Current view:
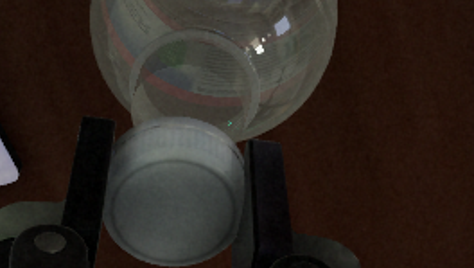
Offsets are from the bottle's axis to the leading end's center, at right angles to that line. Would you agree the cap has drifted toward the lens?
No
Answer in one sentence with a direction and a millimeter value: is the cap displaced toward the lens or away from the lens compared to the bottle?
It is displaced 4.1 mm away from the lens.
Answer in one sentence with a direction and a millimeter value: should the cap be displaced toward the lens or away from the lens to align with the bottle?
It should be displaced 4.1 mm toward the lens.
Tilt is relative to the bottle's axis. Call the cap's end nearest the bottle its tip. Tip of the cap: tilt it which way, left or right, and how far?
7° to the right
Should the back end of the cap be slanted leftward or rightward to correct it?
It should be slanted leftward.
